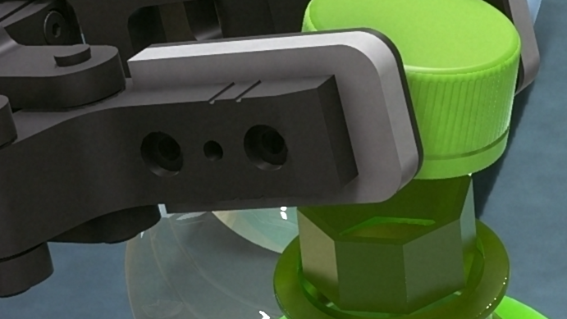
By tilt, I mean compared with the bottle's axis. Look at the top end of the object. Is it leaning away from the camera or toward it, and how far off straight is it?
Away from the camera, 7 degrees
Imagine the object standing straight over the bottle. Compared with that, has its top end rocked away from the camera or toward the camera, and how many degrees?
Away from the camera, 7 degrees.
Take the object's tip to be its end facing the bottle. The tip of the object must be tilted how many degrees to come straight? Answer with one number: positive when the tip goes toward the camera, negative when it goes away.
-7°
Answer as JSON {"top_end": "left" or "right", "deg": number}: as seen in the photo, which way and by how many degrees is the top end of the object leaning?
{"top_end": "right", "deg": 13}
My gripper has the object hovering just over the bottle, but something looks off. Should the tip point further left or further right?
Further right.
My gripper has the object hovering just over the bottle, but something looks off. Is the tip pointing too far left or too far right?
Too far left.
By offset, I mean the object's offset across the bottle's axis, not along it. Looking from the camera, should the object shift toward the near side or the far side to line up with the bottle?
Far side
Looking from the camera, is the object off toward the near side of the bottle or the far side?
Near side
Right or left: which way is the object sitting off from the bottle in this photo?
right
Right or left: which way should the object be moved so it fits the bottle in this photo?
left
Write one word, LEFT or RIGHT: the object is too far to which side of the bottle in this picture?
RIGHT
